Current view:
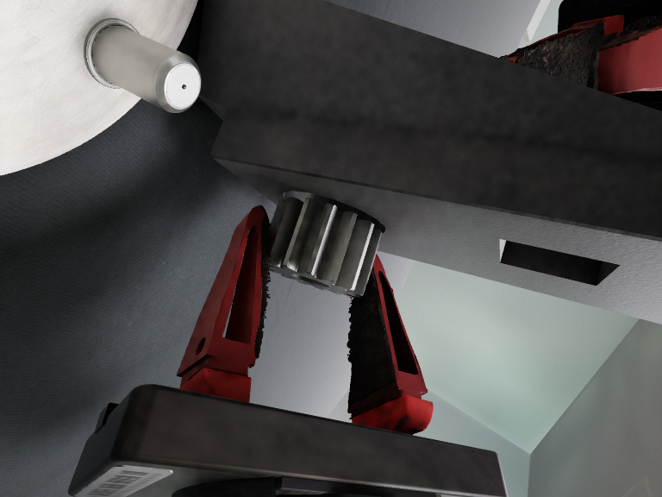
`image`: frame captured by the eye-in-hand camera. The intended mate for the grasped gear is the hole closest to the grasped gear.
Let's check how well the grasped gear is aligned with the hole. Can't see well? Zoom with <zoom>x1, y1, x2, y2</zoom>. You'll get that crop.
<zoom>250, 140, 420, 310</zoom>
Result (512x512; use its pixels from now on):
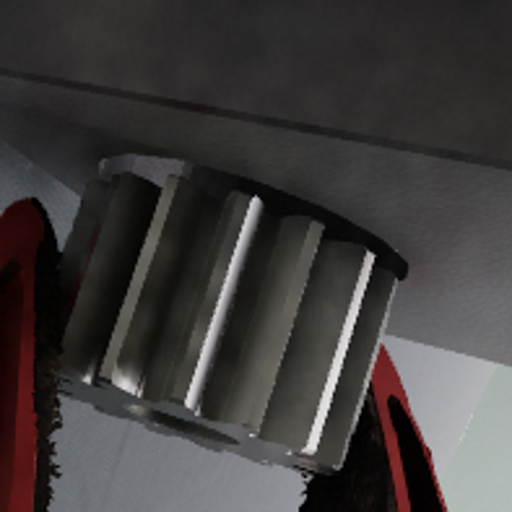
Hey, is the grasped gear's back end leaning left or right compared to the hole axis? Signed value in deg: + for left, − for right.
-1
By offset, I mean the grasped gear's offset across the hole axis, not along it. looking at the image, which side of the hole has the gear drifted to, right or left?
left
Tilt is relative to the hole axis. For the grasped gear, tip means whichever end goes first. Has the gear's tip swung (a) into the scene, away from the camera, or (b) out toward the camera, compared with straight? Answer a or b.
a
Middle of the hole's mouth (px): (252, 224)
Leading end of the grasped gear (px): (241, 240)
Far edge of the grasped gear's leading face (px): (229, 275)
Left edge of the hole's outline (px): (97, 169)
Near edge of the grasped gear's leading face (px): (257, 194)
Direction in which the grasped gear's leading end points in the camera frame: [0.30, -0.93, 0.19]
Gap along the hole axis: 3 mm
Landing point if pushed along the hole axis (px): (249, 219)
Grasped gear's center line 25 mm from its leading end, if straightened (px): (178, 422)
